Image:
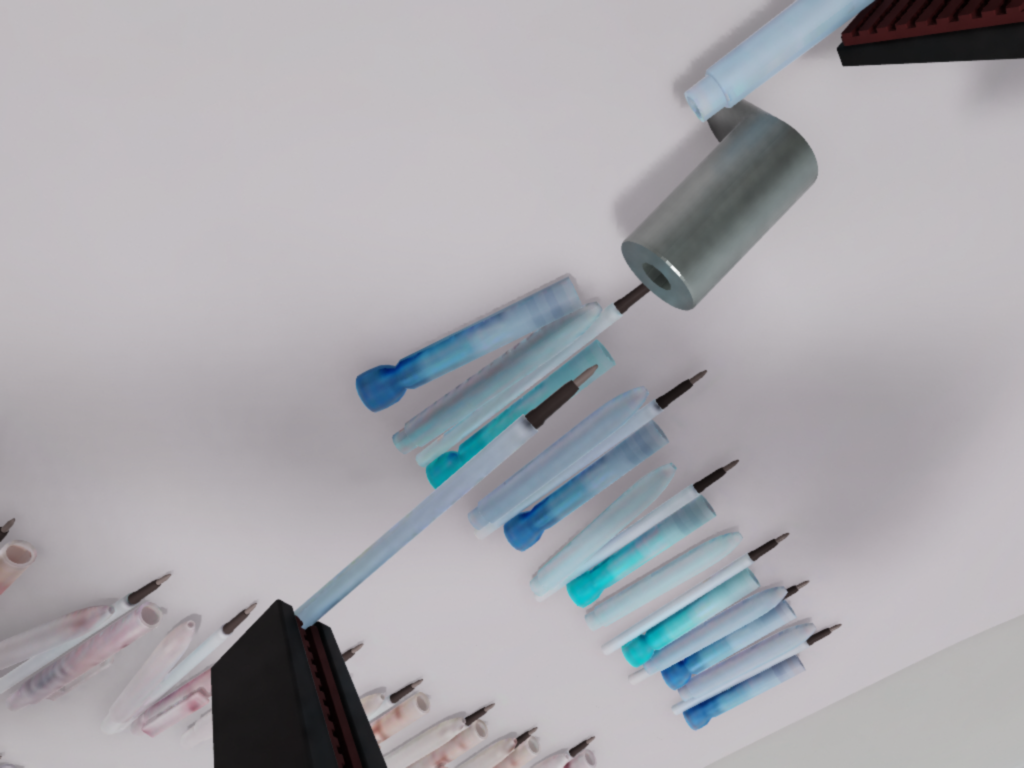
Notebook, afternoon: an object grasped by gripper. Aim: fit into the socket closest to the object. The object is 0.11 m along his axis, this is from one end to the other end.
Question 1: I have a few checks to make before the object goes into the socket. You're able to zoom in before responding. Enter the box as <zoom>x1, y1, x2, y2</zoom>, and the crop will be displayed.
<zoom>460, 260, 720, 520</zoom>
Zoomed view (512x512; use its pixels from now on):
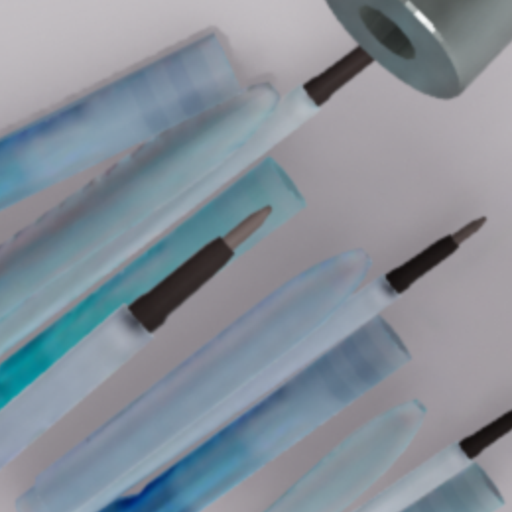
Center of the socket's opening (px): (386, 32)
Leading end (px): (271, 206)
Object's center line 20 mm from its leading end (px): (145, 314)
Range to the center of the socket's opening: 16.3 cm
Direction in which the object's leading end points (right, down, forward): [0.75, -0.65, -0.07]
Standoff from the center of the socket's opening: 2.5 cm
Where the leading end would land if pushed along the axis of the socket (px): (415, 58)

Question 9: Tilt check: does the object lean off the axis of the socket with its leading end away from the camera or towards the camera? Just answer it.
Towards

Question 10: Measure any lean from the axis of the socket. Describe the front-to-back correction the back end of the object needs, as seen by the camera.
Leaning toward the camera

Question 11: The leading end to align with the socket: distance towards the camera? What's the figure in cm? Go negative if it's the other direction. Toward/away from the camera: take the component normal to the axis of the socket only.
0.0

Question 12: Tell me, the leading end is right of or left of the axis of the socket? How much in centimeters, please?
0.5 cm right

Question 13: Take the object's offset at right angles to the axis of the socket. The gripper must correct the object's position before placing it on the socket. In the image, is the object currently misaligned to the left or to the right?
To the right
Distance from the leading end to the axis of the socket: 0.5 cm
